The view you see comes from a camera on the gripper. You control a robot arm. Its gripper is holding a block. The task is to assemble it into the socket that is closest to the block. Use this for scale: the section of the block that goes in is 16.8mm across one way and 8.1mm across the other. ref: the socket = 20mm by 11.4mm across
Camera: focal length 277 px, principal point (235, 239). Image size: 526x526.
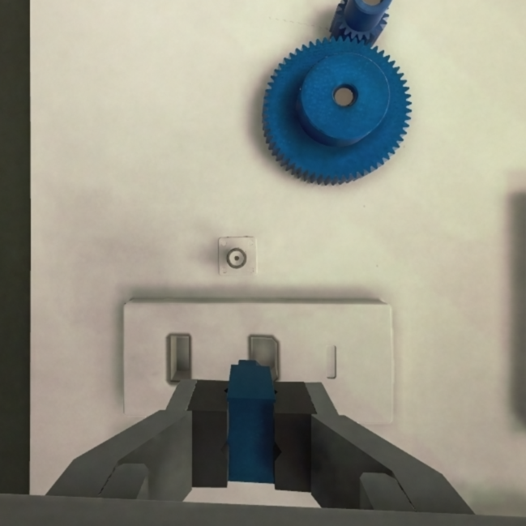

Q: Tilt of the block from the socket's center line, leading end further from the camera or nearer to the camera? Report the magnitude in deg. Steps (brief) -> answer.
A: If it were straight, the block would be seen about 27° from end-on
It's seen about 29° from end-on
Its rear end leans 29 - 27 = 2° further from the camera, so its leading end points nearer to the camera
Answer: Nearer, 2°
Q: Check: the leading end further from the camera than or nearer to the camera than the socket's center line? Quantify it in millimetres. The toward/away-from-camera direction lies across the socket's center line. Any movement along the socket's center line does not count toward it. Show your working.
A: Leading end at (250, 384), socket at (264, 360)
Gap along the axis ≈ 26.5 mm
Pushed straight in, it lands at (250, 352)
Its miss has a component of 8.5 px nearer to the camera
Scale that way ≈ 2.32 px/mm
Offset = 8.5 / 2.32 = 3.7 mm
Answer: Nearer, 3.7 mm
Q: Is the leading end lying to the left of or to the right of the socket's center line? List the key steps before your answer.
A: Leading end at (250, 384), socket at (264, 360)
Gap along the axis ≈ 26.5 mm
Pushed straight in, it lands at (250, 352)
Its miss has a component of 13.9 px to the left
Scale that way ≈ 2.32 px/mm
Offset = 13.9 / 2.32 = 6.0 mm
Answer: Left
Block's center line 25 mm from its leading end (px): (251, 438)
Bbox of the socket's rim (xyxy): [251, 337, 277, 384]
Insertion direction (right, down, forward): [0.05, 0.01, 1.00]
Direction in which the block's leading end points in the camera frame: [0.04, -0.02, 1.00]
